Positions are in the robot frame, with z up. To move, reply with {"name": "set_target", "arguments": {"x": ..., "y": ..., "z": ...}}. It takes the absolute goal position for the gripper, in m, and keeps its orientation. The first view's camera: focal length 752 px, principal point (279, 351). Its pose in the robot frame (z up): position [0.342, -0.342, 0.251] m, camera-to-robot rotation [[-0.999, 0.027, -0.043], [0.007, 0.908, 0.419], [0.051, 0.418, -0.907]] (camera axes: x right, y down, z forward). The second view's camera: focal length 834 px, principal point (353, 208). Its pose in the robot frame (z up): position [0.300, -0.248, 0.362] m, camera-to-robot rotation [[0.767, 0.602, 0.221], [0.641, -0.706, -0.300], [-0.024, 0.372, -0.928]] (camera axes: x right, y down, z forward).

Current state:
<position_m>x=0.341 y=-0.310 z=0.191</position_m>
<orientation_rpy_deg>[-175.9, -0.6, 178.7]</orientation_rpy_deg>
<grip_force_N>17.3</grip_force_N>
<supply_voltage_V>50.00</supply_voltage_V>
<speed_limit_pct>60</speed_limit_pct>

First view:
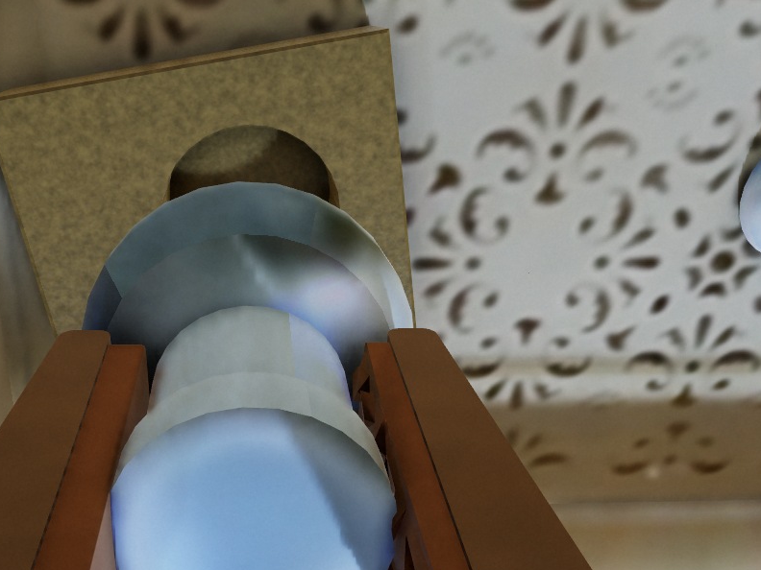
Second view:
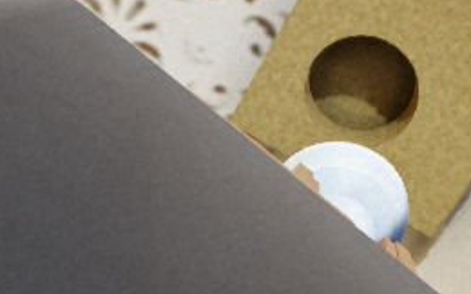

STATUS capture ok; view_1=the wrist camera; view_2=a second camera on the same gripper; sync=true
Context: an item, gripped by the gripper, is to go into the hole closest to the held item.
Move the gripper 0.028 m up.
{"name": "set_target", "arguments": {"x": 0.341, "y": -0.310, "z": 0.219}}
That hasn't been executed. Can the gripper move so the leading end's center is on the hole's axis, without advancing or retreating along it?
{"name": "set_target", "arguments": {"x": 0.340, "y": -0.302, "z": 0.191}}
